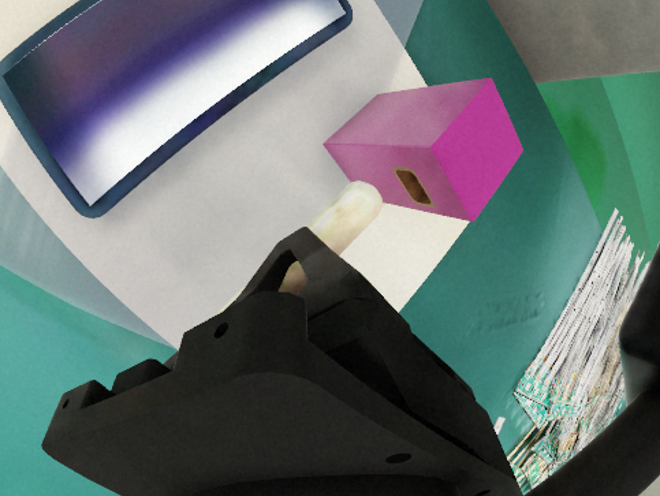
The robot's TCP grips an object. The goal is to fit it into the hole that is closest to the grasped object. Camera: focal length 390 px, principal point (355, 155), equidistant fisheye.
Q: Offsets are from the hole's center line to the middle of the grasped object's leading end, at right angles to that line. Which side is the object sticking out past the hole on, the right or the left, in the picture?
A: left
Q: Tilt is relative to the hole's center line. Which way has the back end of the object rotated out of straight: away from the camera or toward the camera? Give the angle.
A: Away from the camera, 4°
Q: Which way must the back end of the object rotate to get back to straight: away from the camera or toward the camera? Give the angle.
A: Toward the camera, 4°
